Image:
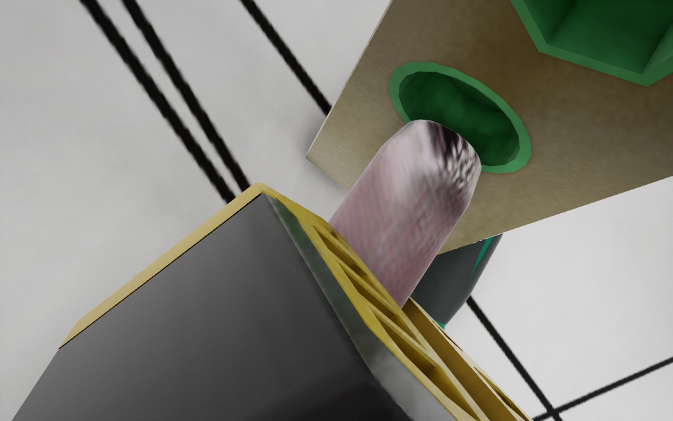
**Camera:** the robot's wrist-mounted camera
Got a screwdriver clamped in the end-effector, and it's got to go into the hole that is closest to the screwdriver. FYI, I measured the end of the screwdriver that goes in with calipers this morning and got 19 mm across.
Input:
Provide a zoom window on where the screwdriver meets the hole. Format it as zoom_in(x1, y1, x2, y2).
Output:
zoom_in(300, 40, 550, 290)
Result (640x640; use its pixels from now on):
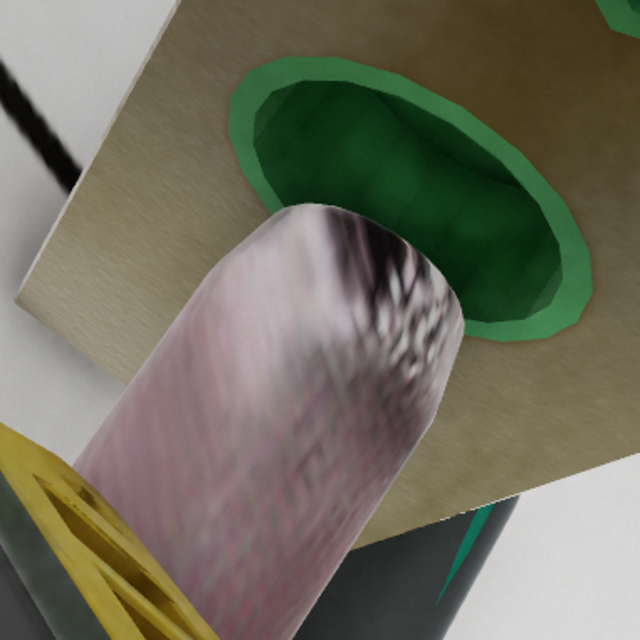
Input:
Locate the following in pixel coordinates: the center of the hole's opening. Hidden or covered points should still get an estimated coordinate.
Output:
(401, 208)
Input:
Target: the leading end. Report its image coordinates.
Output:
(377, 260)
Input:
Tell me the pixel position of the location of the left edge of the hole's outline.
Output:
(255, 111)
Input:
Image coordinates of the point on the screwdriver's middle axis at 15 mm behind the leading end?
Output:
(267, 422)
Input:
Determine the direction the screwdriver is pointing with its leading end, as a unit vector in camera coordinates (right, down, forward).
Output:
[0.56, -0.79, 0.25]
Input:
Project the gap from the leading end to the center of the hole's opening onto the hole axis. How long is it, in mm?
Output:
1 mm
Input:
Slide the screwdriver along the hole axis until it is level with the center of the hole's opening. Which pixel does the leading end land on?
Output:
(385, 249)
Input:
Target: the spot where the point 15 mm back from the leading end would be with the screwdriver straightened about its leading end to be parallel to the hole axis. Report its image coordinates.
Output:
(268, 420)
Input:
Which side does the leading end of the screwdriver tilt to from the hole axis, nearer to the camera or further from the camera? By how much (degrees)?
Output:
2 degrees nearer
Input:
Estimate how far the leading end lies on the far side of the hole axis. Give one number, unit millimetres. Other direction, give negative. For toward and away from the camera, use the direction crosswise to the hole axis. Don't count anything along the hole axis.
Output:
6
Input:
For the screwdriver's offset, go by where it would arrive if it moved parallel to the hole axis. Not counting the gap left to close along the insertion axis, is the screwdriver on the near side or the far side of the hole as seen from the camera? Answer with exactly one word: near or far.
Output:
far
